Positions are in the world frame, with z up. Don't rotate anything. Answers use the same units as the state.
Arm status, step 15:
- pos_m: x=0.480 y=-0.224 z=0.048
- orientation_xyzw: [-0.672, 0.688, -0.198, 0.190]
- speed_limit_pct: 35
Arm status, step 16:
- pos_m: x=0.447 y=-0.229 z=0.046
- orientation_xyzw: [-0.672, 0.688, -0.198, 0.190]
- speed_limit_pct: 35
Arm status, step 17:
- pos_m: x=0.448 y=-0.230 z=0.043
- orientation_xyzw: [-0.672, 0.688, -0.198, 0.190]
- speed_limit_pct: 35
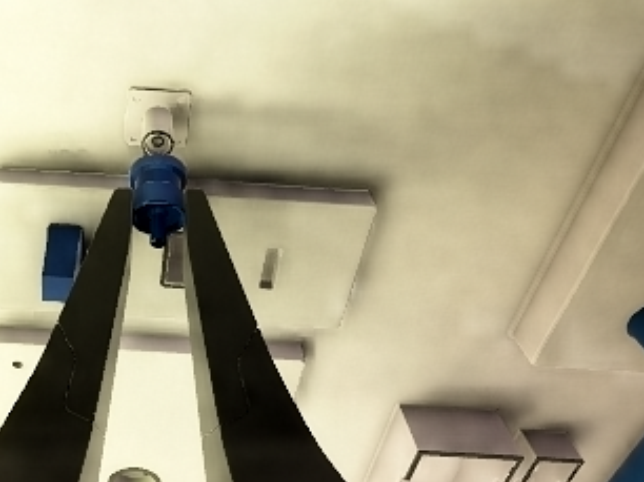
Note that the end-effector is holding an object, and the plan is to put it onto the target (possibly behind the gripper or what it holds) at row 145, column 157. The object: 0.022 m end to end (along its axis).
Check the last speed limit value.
35%
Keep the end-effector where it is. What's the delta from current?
x=0.000 y=0.000 z=0.000
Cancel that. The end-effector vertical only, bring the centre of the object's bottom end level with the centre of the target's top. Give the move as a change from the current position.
x=0.000 y=0.000 z=-0.010
